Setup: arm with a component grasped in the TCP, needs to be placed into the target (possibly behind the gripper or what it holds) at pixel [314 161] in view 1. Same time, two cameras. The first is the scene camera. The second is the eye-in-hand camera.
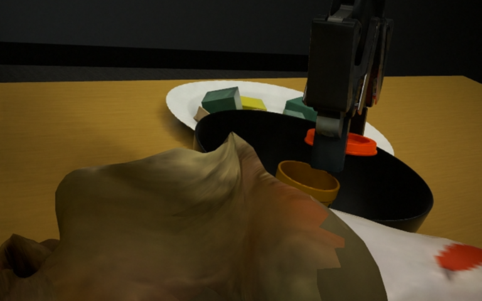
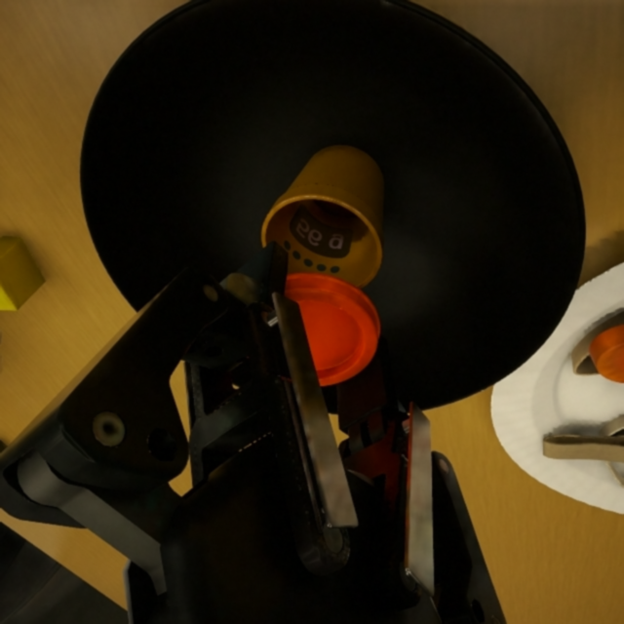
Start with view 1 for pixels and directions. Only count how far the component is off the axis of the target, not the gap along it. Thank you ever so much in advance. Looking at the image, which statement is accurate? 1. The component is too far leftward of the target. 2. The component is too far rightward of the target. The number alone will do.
2
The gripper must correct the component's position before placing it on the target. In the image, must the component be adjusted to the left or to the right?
To the left
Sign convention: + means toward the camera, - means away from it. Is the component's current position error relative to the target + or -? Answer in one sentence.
The error is -.
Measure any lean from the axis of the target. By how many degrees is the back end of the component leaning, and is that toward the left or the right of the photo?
6.2°, toward the left.
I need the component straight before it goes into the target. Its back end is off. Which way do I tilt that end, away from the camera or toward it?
Toward the camera.
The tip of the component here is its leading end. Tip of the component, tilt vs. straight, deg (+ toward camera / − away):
9.2°
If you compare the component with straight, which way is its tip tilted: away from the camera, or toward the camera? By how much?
Toward the camera, 9.2 degrees
